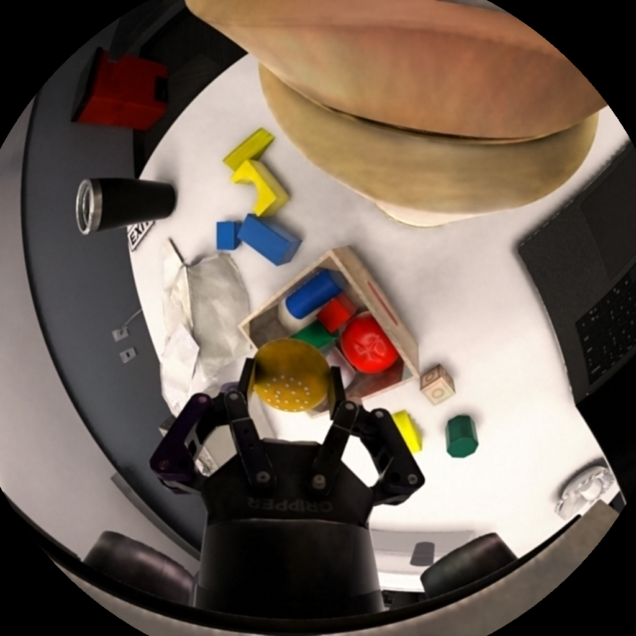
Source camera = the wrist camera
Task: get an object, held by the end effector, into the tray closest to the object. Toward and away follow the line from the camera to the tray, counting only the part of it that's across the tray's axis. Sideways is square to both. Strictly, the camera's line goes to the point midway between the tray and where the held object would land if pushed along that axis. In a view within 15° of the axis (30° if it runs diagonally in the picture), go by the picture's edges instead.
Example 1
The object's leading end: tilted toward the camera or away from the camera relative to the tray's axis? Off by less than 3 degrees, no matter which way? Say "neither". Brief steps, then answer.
Leading end at (291, 373)
20 mm back along its center line: (286, 387)
If it were straight, that would be at (279, 387)
The difference has a component of 2.9 px toward the camera
At about 0.91 px/mm, that's 2.9 / 0.91 = 3.2 mm
Its tail end leans asin(3.2 / 20) = 9° that way, so its leading end points away from the camera
=> Away
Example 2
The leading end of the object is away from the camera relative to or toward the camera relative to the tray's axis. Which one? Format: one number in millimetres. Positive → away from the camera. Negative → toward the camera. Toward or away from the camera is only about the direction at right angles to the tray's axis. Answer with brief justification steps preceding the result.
Leading end at (291, 373), tray at (319, 350)
Gap along the axis ≈ 35.7 mm
Pushed straight in, it lands at (307, 353)
Its miss has a component of 9.9 px away from the camera
Scale that way ≈ 0.89 px/mm
Offset = 9.9 / 0.89 = 11.1 mm
=> 11.1
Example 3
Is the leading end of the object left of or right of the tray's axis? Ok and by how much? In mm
Left, 6.7 mm
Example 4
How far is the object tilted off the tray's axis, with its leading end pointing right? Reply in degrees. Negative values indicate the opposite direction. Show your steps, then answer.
Leading end at (291, 373)
20 mm back along its center line: (286, 387)
If it were straight, that would be at (279, 387)
The difference has a component of 5.4 px right
At about 1.34 px/mm, that's 5.4 / 1.34 = 4.0 mm
Its tail end leans asin(4.0 / 20) = 12° that way, so its leading end points left
=> -12
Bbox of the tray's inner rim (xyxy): [241, 254, 413, 417]
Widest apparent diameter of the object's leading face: 79 px
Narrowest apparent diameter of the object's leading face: 65 px
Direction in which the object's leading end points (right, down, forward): [0.10, -0.34, 0.94]
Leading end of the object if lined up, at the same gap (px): (304, 370)
